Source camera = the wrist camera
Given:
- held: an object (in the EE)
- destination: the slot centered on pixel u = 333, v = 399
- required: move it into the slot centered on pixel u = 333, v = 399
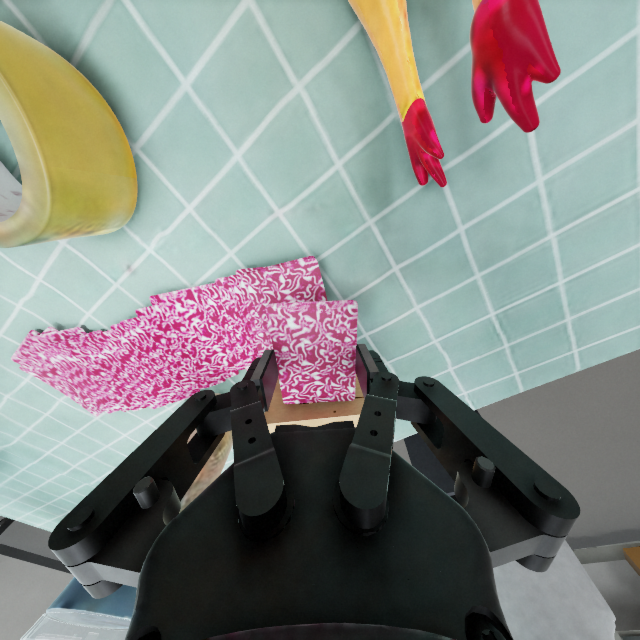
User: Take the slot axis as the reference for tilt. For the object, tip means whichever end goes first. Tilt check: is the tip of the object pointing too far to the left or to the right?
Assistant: left
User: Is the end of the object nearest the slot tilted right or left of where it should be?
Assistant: left
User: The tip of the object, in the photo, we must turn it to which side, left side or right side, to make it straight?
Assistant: right
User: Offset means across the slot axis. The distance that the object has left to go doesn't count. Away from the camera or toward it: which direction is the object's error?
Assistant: Toward the camera.
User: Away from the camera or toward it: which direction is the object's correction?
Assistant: Away from the camera.
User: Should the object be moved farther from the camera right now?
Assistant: Yes
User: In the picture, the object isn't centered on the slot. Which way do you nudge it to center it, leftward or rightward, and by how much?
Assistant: Rightward, 11.7 mm
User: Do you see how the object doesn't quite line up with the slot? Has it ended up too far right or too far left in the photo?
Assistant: It's ended up too far left.
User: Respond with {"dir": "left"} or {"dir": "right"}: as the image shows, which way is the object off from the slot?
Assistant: {"dir": "left"}
